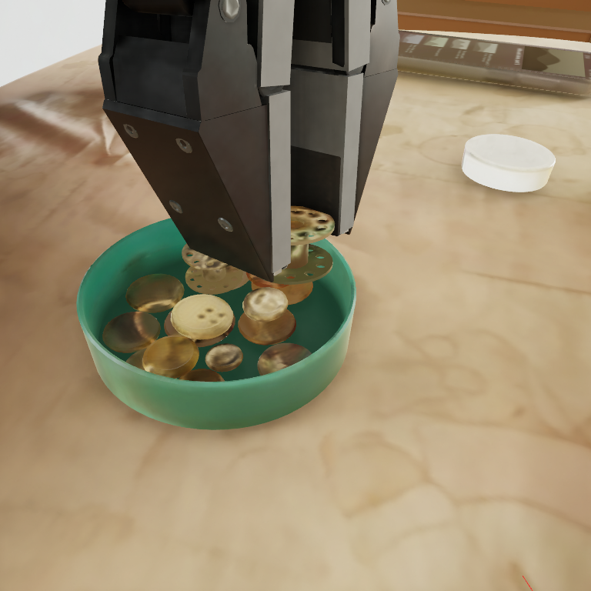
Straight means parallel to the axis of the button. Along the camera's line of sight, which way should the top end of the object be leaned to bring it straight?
Toward the camera
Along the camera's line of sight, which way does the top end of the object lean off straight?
Away from the camera
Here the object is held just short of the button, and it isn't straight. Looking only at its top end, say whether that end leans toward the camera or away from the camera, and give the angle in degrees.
Away from the camera, 7°
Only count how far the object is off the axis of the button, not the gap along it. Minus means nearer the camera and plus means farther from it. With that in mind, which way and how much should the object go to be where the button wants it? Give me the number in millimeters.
+4.7 mm
